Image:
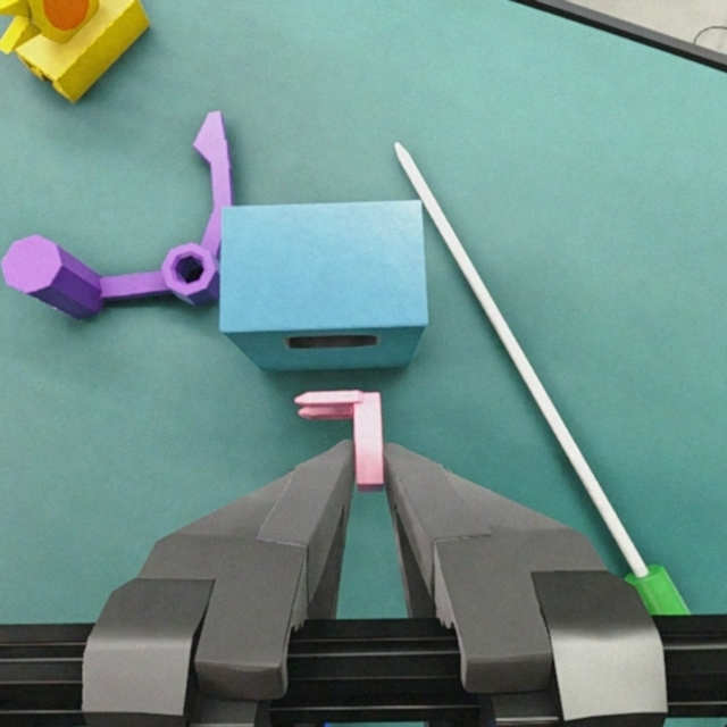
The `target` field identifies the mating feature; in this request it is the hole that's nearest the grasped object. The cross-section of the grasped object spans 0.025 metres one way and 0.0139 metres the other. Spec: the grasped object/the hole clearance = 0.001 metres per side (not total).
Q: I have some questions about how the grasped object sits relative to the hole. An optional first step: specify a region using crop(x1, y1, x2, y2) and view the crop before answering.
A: crop(270, 310, 430, 470)
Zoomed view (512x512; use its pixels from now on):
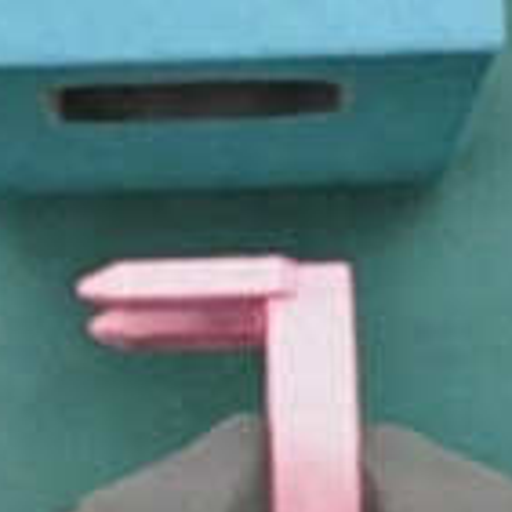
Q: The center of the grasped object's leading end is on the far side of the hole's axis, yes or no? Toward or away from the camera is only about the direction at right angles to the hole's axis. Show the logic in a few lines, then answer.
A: Leading end at [217, 289], hole at [196, 101]
Gap along the axis ≈ 16.8 mm
Pushed straight in, it lands at [213, 117]
Its miss has a component of 16.5 px to the far side
Scale that way ≈ 2.39 px/mm
Offset = 16.5 / 2.39 = 6.9 mm
So: yes
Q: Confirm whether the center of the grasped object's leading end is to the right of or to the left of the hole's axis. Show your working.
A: Leading end at [217, 289], hole at [196, 101]
Gap along the axis ≈ 16.8 mm
Pushed straight in, it lands at [213, 117]
Its miss has a component of 16.0 px right
Scale that way ≈ 10.45 px/mm
Offset = 16.0 / 10.45 = 1.5 mm
So: right
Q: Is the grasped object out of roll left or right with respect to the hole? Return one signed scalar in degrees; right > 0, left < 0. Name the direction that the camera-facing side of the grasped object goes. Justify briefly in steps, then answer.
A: Across its leading end, its midline runs from [87, 293] to [347, 284]
Matched to the hole, that would run from [87, 294] to [347, 284]
So it's rolled about 0°
So: 0
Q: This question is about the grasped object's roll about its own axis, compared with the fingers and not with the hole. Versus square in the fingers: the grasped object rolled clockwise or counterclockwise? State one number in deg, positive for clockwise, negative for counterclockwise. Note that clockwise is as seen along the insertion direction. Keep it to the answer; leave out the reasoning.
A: 0
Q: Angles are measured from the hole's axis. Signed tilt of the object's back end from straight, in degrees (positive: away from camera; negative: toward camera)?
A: -16°
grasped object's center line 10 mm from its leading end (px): [219, 388]
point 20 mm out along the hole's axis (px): [201, 314]
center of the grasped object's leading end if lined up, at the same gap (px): [201, 279]
